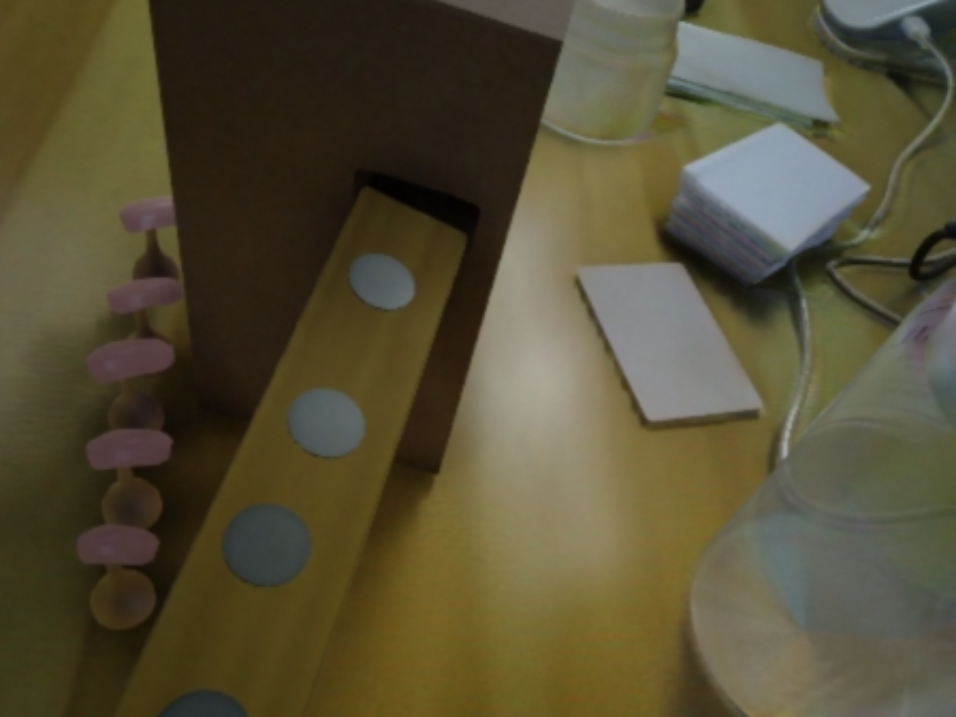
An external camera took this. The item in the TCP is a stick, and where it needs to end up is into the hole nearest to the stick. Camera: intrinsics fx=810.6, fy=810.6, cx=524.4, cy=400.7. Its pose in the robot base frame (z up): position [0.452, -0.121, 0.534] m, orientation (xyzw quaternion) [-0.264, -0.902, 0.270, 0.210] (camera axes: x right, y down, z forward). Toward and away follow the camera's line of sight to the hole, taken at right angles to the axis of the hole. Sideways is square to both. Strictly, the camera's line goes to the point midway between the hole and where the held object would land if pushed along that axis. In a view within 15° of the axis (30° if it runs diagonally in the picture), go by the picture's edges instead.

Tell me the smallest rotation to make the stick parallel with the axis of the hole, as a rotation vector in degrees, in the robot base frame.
[3, -3, 0]
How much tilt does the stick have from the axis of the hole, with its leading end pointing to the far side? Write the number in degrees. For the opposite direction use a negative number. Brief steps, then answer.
If it were straight, the stick would be seen about 41° from end-on
It's seen about 45° from end-on
Its tail end leans 45 - 41 = 4° to the far side, so its leading end points to the near side
So: -4
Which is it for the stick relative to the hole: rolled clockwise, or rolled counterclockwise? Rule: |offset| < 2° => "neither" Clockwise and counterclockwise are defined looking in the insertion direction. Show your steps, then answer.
Across its leading end, its midline runs from (357, 198) to (461, 248)
Matched to the hole, that would run from (356, 207) to (464, 240)
So it's rolled about 12° clockwise
So: clockwise
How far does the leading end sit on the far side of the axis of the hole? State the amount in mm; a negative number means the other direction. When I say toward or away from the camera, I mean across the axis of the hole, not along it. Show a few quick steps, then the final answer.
Leading end at (410, 224), hole at (414, 211)
Gap along the axis ≈ 5.2 mm
Pushed straight in, it lands at (418, 204)
Its miss has a component of 8.2 px to the near side
Scale that way ≈ 4.71 px/mm
Offset = 8.2 / 4.71 = 1.7 mm
So: -1.7
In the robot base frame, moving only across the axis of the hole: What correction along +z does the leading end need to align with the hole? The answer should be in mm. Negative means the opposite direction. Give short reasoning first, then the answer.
Move right ≈ -0.2 mm, along [-0.67, 0.72, -0.18]
Move to the far side ≈ 1.7 mm, along [0.12, -0.13, -0.98]
z: -0.2 × -0.18 + 1.7 × -0.98 = -1.6 mm
So: -1.6
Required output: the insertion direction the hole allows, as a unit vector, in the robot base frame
[-0.73, -0.68, 0.00]
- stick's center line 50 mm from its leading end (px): (301, 491)
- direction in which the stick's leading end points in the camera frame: [0.19, -0.79, 0.58]
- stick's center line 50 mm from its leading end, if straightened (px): (304, 477)
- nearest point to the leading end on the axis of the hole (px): (406, 231)
